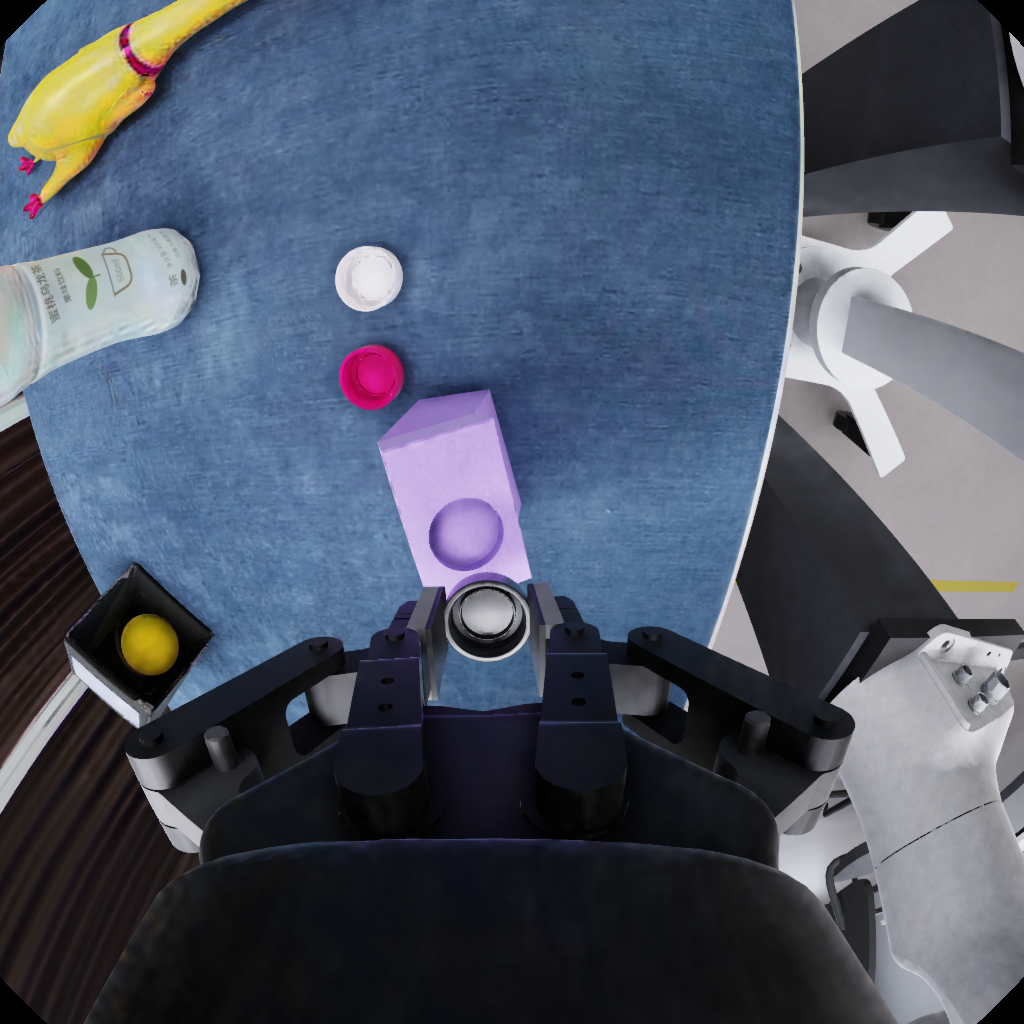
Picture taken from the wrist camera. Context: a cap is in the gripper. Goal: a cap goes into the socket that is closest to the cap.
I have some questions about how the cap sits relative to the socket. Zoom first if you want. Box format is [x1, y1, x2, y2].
[350, 390, 640, 680]
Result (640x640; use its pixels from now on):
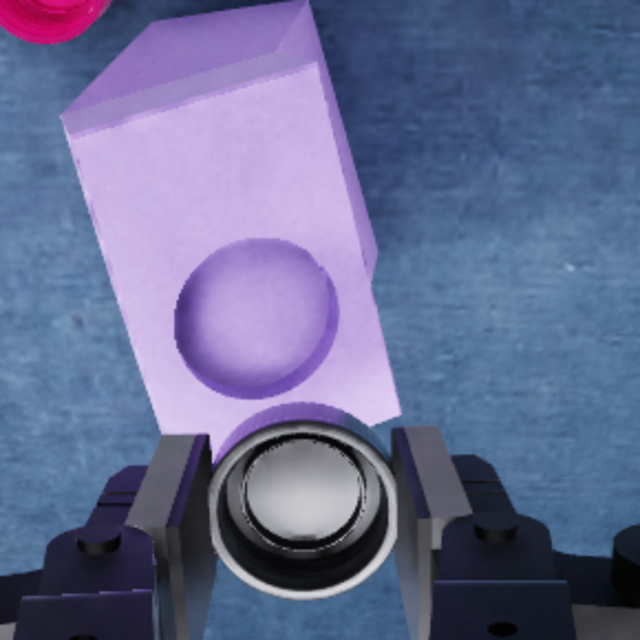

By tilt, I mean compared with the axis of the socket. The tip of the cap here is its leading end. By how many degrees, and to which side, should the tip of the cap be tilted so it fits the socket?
16° to the left

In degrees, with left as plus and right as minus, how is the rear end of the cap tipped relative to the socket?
+16°

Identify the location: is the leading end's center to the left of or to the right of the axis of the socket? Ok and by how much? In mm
Left, 0.6 mm

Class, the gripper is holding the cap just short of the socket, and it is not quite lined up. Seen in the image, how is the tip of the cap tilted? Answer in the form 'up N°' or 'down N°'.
down 5°

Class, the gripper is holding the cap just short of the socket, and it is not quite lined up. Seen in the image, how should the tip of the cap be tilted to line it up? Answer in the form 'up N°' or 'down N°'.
up 5°

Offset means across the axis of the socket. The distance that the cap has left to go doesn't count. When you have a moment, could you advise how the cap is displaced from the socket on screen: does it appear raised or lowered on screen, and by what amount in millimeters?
Lowered, 17.9 mm

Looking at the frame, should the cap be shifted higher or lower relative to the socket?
Higher

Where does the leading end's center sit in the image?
[303, 487]

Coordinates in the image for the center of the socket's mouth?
[258, 320]

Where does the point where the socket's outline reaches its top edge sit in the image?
[255, 237]

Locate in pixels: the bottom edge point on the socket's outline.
[260, 399]

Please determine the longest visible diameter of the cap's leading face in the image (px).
187 px

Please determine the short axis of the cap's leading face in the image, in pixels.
171 px

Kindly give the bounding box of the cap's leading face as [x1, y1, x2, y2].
[209, 399, 395, 570]

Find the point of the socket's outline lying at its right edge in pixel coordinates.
[339, 312]

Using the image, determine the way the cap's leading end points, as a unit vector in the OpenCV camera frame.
[-0.05, -0.18, 0.98]

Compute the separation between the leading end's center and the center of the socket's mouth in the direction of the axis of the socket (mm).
29.9 mm

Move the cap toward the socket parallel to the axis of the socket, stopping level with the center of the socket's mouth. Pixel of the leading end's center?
[257, 415]

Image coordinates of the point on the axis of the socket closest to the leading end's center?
[304, 380]

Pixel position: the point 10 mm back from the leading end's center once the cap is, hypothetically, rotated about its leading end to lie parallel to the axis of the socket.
[321, 516]

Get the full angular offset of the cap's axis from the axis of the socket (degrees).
16°
